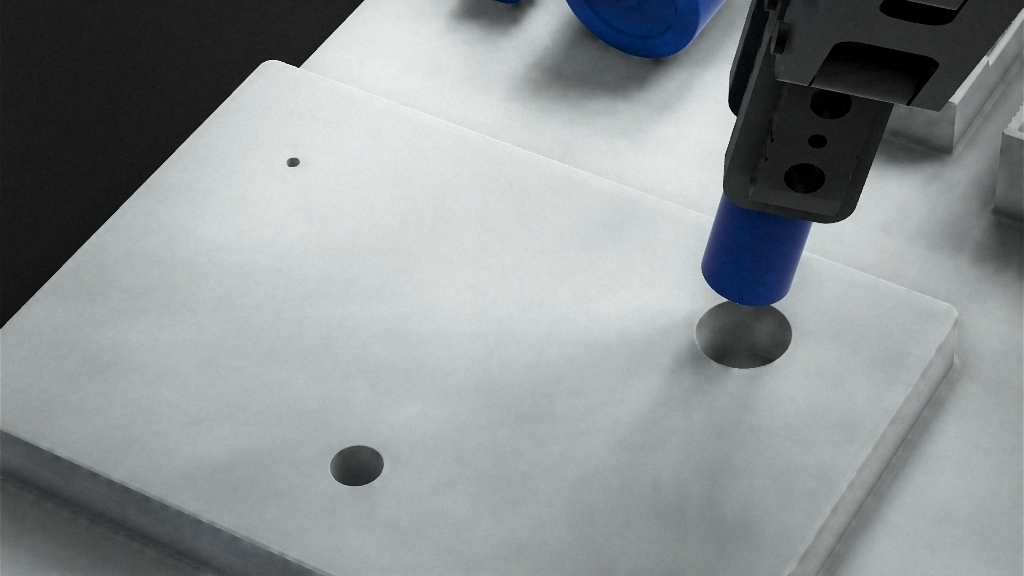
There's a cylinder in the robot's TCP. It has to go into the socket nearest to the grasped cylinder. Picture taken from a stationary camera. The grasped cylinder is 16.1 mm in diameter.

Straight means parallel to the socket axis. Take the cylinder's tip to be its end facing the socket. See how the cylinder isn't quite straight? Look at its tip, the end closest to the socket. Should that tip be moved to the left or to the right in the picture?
Right
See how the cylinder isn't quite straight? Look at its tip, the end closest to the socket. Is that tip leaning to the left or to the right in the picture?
Left
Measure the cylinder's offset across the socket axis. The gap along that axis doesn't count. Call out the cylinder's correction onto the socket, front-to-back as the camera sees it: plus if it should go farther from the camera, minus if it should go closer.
-3 mm
